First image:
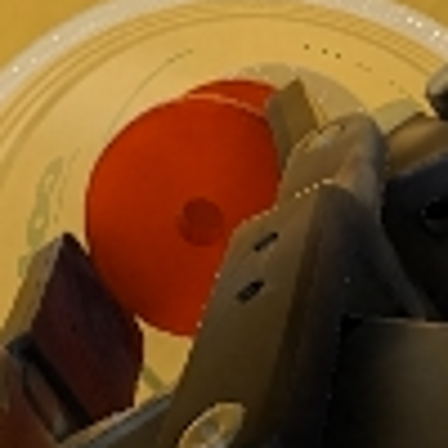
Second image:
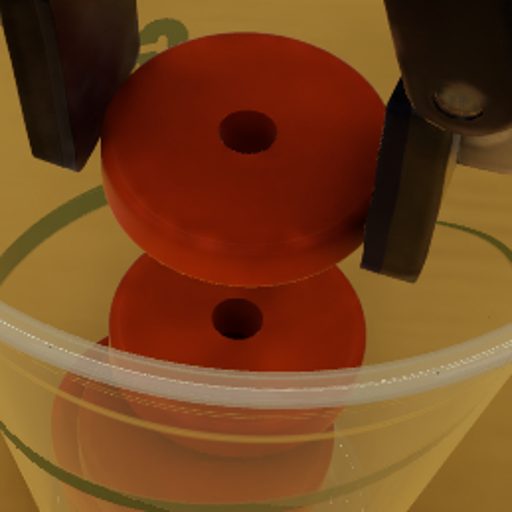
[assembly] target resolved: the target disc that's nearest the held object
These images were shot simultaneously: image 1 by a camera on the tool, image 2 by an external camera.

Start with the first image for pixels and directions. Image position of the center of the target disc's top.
x=235, y=181

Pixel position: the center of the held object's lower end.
x=205, y=208

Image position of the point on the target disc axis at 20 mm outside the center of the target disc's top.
x=228, y=204

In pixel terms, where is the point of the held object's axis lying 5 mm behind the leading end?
x=202, y=215

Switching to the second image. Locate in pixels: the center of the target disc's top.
x=237, y=318

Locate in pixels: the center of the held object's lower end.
x=244, y=176

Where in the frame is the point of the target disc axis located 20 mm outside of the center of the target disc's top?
x=246, y=234

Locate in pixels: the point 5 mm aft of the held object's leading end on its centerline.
x=246, y=152

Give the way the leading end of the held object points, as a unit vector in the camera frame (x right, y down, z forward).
[0.06, 0.60, 0.80]

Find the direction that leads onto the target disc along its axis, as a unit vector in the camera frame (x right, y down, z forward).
[0.05, 0.61, 0.79]

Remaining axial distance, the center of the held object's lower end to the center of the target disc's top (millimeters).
28 mm

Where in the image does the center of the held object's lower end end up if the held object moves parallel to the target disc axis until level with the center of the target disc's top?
x=231, y=300

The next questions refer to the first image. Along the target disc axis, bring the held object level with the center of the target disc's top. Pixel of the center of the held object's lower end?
x=219, y=175

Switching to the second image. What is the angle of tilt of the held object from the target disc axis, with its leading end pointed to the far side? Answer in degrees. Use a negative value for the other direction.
1

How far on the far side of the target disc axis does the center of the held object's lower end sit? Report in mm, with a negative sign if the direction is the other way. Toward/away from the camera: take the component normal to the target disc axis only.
3

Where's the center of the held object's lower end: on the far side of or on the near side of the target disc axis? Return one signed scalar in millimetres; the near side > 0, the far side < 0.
-3

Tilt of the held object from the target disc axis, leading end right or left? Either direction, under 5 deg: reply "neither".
neither

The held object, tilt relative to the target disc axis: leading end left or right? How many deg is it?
0 deg

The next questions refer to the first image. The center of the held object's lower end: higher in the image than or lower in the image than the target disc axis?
higher
